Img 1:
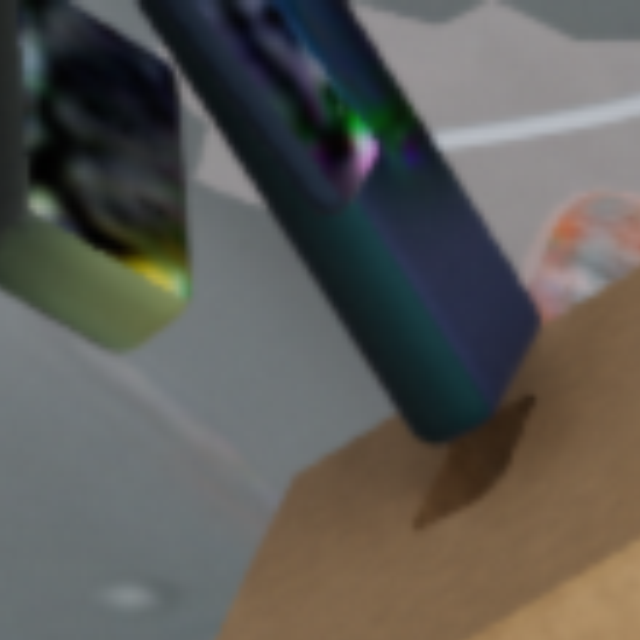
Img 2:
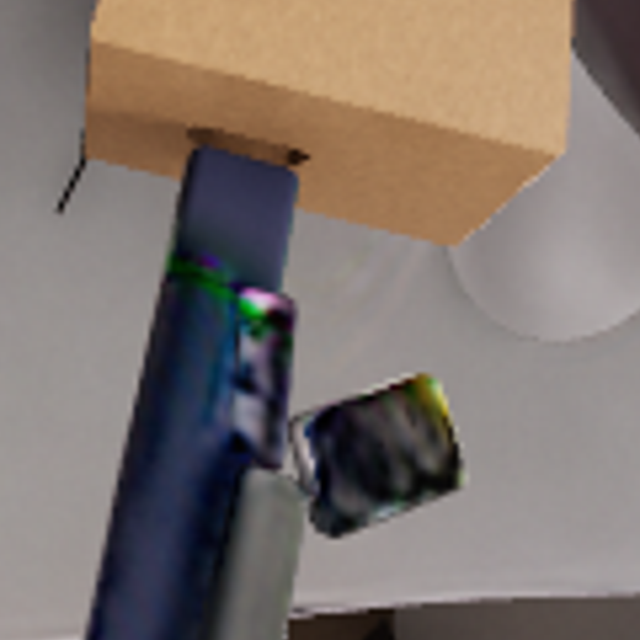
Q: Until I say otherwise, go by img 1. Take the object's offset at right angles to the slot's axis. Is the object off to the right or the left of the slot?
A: It's off to the right.
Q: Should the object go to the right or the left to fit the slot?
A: It should go to the left.
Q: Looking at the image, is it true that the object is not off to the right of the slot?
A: No
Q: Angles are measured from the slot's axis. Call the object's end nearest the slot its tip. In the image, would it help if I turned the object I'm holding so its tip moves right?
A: Yes
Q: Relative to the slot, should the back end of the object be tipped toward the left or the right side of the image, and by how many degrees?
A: Toward the left side, 3 degrees
